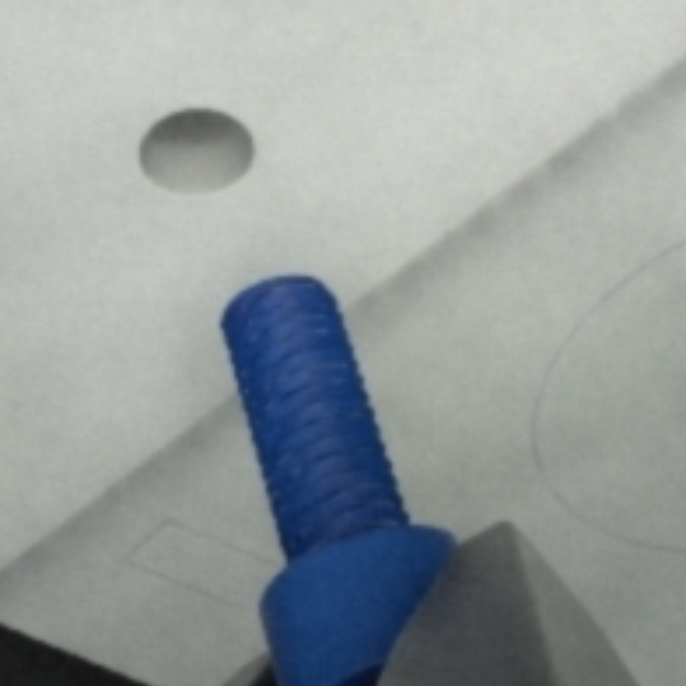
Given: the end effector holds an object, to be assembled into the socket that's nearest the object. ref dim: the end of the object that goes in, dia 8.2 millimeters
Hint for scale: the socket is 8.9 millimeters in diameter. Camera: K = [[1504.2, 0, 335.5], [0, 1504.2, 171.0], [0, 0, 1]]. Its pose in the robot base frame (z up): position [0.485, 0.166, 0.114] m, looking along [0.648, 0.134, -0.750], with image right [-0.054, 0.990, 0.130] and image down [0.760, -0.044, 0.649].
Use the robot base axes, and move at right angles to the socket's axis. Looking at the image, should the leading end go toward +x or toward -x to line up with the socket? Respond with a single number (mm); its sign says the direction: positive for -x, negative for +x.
-3

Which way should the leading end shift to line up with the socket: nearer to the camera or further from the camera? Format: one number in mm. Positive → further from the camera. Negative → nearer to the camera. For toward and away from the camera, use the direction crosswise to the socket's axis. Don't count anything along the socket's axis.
2

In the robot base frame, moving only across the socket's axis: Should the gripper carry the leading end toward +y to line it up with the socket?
no

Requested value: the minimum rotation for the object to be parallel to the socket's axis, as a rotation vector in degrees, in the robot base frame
[9, -9, 0]

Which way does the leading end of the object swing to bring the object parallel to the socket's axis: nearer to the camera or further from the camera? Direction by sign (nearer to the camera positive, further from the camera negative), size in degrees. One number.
-10

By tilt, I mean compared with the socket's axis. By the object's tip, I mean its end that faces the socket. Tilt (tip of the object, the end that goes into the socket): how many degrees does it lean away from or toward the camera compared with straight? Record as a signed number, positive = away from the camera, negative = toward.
-10°

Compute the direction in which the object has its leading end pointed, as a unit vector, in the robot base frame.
[-0.15, -0.16, -0.97]
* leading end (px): [277, 309]
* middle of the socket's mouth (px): [196, 155]
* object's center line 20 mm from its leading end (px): [360, 570]
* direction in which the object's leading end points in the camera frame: [-0.28, -0.74, 0.61]

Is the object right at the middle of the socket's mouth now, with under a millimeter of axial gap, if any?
no
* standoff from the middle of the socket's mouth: 20 mm
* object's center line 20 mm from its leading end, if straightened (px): [311, 551]
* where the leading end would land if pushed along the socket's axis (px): [252, 127]
